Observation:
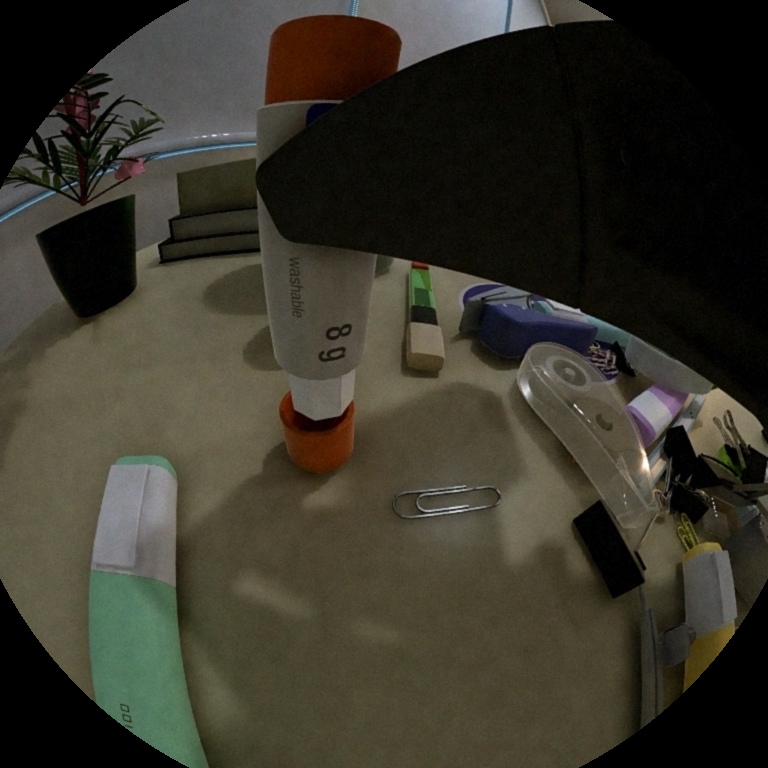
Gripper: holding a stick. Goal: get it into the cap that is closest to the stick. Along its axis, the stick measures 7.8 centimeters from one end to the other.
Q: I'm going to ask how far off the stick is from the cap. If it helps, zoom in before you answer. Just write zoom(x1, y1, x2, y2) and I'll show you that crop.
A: zoom(190, 190, 480, 480)
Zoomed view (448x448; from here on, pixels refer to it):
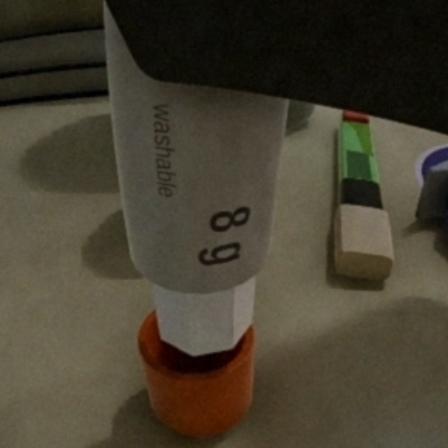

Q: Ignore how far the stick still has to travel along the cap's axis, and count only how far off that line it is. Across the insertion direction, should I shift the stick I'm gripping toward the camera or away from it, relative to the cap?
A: I should shift it away from the camera.

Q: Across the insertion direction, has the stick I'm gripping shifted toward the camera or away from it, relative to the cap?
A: It has shifted toward the camera.

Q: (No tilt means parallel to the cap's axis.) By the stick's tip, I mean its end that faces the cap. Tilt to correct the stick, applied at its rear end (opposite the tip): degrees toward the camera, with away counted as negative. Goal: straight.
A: -6°

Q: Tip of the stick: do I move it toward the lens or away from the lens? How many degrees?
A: Toward the lens, 6°

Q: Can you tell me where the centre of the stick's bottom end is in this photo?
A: [203, 315]

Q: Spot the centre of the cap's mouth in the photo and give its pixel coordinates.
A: [195, 334]

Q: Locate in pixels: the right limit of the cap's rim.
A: [246, 331]

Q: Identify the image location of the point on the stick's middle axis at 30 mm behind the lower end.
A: [199, 162]

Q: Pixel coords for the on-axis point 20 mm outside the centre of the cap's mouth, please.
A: [189, 243]

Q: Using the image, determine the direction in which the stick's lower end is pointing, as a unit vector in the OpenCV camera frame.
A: [-0.13, 0.66, 0.74]

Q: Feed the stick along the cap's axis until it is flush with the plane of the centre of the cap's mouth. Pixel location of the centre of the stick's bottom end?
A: [204, 338]

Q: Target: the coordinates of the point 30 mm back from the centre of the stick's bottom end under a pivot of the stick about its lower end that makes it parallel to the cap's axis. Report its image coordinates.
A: [198, 150]
